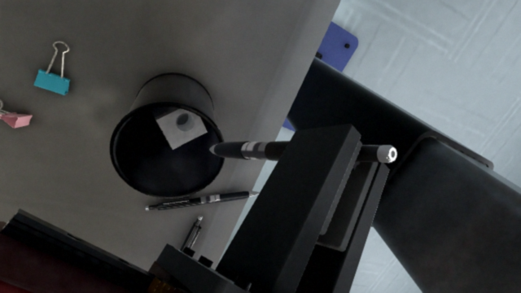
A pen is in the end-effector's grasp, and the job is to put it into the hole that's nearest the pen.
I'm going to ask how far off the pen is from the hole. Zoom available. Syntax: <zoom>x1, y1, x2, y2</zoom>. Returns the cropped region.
<zoom>150, 100, 250, 200</zoom>
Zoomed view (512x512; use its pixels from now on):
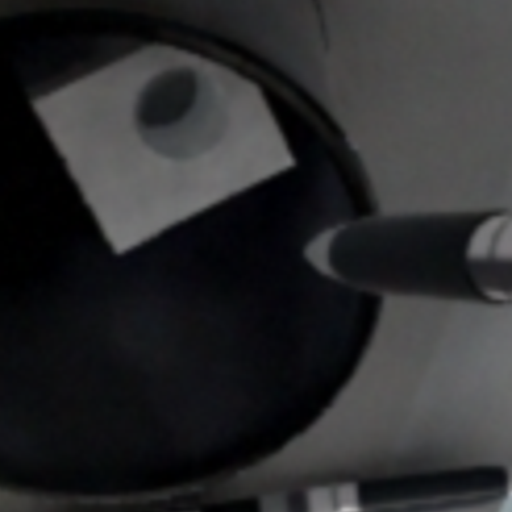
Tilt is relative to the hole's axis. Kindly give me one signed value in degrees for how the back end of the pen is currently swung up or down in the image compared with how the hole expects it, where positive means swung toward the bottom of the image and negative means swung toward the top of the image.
-13°
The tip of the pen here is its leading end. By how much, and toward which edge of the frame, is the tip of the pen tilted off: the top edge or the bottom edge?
13° toward the bottom edge
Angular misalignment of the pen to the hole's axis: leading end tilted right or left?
left
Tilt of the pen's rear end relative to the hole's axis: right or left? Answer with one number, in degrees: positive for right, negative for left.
11
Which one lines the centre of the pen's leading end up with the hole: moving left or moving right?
left
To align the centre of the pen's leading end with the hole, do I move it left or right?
left
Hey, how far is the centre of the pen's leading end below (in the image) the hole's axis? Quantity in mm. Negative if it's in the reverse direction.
11
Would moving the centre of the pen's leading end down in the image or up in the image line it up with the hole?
up
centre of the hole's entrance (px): x=182, y=114
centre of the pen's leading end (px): x=312, y=252
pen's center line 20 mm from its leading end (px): x=376, y=254
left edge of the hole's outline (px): x=133, y=118
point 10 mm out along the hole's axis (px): x=193, y=125
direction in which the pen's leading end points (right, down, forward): [-0.56, 0.00, 0.83]
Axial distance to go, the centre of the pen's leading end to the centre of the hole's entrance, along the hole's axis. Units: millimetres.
Can't tell exactly when looking along the axis: probably 43 to 70 mm. A side view would settle it.
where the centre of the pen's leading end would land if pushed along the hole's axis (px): x=234, y=172
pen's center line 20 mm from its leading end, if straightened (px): x=351, y=293
